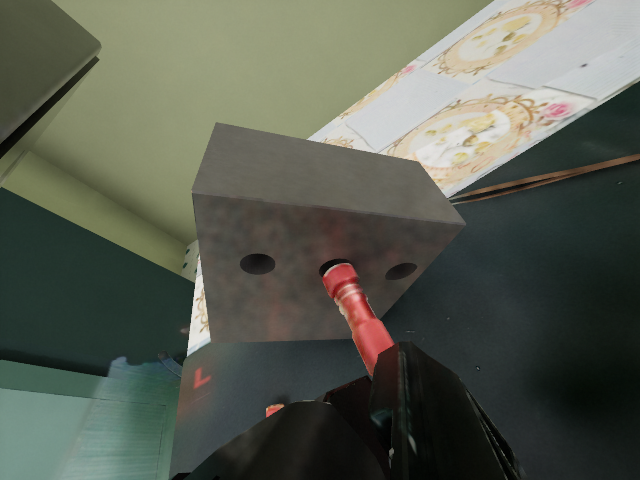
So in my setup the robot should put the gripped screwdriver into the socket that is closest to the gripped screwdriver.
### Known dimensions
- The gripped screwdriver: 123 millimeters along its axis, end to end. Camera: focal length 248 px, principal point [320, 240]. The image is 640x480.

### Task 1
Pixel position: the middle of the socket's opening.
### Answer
[335, 268]
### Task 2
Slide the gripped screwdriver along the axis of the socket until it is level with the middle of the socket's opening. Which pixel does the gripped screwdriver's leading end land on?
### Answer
[335, 268]
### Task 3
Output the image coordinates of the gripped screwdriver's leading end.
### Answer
[336, 271]
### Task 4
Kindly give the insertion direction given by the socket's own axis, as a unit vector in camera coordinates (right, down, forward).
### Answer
[-0.13, -0.73, 0.67]
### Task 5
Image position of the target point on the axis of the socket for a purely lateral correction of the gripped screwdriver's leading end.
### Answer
[336, 272]
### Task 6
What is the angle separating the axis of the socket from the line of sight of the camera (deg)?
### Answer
55 degrees
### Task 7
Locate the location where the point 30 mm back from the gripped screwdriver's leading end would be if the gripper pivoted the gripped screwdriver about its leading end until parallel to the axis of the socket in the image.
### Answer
[349, 334]
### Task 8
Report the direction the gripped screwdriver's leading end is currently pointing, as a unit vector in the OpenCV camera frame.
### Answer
[-0.36, -0.67, 0.65]
